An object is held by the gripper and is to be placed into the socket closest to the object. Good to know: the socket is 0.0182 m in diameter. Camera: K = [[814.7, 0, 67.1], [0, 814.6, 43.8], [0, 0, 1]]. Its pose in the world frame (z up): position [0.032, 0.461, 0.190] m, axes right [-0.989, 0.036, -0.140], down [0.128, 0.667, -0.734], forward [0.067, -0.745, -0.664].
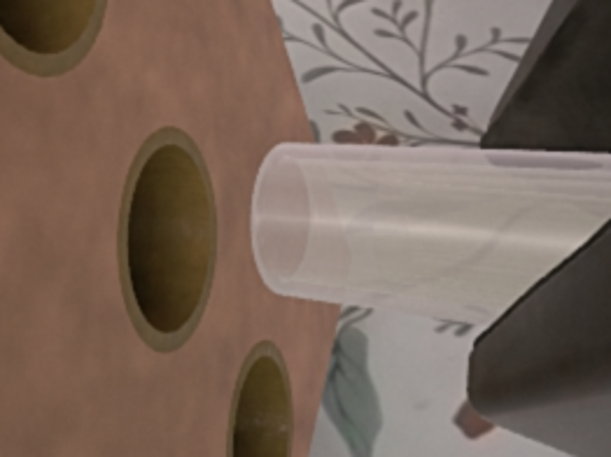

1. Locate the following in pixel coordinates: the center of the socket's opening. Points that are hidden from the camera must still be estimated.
x=172, y=236

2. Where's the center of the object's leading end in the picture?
x=284, y=217

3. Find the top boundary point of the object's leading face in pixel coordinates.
x=286, y=143

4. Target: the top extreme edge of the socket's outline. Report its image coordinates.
x=174, y=144

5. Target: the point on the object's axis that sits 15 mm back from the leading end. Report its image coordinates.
x=440, y=231

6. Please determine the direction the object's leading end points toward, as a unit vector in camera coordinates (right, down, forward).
[-0.77, 0.05, 0.63]

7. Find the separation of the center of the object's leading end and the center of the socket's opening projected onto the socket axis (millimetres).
8.7

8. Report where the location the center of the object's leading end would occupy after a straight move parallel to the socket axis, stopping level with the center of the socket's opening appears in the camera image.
x=205, y=214

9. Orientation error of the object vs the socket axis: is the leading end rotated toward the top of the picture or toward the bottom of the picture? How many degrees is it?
2° up

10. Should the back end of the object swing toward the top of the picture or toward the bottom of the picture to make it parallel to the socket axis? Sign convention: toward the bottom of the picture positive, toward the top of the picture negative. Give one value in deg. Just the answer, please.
-2

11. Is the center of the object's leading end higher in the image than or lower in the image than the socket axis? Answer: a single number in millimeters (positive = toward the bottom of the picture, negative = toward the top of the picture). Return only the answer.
-2.4

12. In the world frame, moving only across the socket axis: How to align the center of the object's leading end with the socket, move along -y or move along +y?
+y

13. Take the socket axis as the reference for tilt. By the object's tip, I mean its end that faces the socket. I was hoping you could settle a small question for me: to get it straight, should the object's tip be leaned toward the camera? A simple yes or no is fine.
Yes

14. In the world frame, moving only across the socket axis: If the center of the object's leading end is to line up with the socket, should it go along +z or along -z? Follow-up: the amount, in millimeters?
4.6 mm +z

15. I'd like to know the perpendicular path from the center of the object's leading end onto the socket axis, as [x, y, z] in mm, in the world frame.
[4.1, 5.5, 4.6]

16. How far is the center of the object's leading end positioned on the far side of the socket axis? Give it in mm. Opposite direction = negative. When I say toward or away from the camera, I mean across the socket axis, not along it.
7.8

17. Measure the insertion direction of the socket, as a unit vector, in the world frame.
[0.87, -0.39, -0.30]
